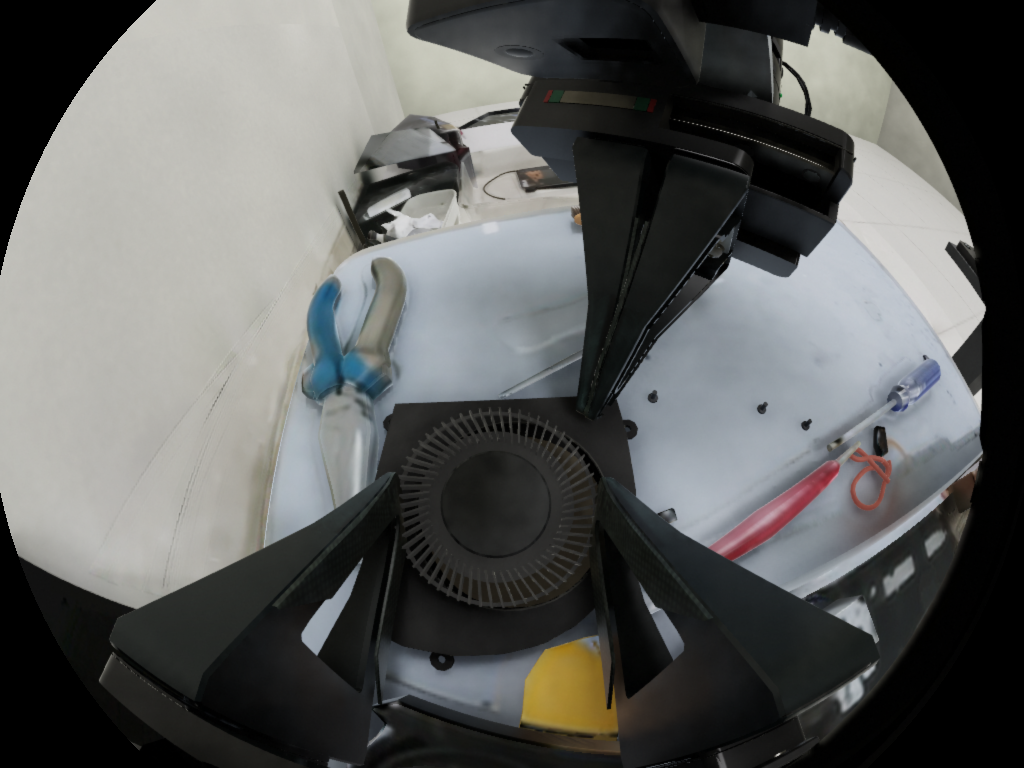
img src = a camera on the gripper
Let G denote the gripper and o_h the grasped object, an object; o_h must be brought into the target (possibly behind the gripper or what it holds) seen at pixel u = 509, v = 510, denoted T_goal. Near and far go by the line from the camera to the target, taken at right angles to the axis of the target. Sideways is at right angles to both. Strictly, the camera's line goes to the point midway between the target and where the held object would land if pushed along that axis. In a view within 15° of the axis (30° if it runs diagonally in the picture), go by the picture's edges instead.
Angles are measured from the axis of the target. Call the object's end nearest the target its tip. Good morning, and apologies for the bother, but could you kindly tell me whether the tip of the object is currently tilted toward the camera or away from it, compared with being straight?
Away
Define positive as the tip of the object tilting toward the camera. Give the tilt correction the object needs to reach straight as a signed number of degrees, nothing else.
10
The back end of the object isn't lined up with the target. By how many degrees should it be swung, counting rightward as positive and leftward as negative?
-4°
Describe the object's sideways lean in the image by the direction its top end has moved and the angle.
Right, 4°
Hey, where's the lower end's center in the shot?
(496, 505)
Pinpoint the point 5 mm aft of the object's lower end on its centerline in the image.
(495, 502)
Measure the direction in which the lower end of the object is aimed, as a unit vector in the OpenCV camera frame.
[-0.02, 0.47, 0.88]
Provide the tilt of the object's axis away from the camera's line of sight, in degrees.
9°
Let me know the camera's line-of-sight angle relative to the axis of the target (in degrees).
17°
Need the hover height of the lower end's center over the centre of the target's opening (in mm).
6 mm
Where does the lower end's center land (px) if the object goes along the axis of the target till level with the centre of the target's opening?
(499, 510)
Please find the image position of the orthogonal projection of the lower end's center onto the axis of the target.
(506, 505)
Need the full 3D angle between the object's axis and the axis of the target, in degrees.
11°
